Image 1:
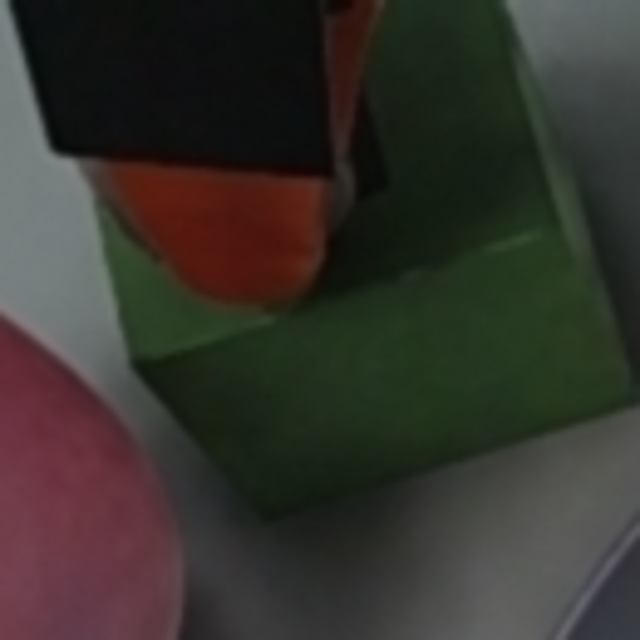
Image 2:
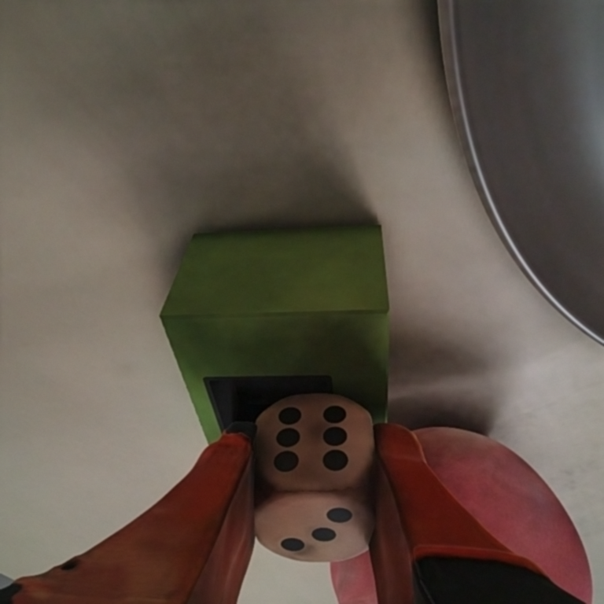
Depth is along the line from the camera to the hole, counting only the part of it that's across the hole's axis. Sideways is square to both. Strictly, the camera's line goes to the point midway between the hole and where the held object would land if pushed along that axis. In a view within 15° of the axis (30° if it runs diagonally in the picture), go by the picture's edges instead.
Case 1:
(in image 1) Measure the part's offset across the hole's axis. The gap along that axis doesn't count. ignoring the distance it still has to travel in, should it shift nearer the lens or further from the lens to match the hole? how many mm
further from the lens, 10.8 mm

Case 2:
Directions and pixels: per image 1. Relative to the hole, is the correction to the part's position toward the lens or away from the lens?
Away from the lens

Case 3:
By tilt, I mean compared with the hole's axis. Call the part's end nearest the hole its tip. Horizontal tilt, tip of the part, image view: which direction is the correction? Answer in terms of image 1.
Right

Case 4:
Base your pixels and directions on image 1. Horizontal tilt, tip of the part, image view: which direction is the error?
Left

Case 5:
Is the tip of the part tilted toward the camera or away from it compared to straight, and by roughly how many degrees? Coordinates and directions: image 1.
Away from the camera, 3°
